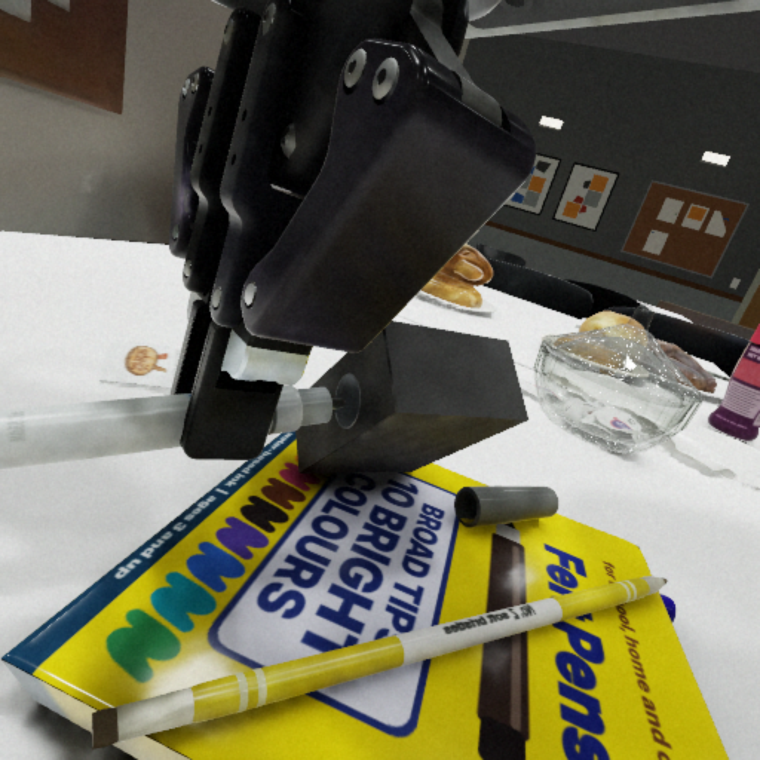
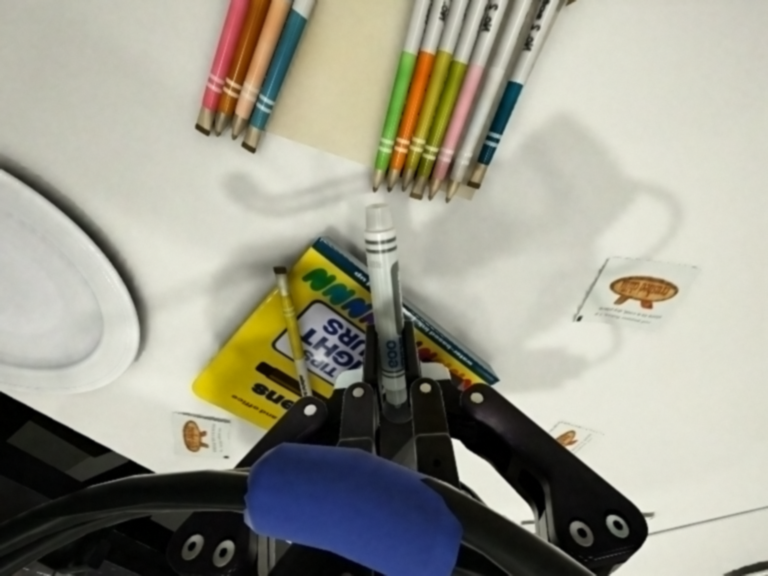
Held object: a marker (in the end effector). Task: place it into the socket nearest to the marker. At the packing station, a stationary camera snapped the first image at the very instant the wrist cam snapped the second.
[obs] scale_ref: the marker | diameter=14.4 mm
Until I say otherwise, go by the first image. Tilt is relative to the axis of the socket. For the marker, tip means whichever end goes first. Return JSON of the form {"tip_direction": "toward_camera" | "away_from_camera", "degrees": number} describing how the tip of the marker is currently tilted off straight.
{"tip_direction": "away_from_camera", "degrees": 2}
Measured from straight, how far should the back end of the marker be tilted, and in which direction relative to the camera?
2°, away from the camera
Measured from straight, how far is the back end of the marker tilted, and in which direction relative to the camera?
2°, toward the camera
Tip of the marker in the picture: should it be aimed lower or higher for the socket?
lower
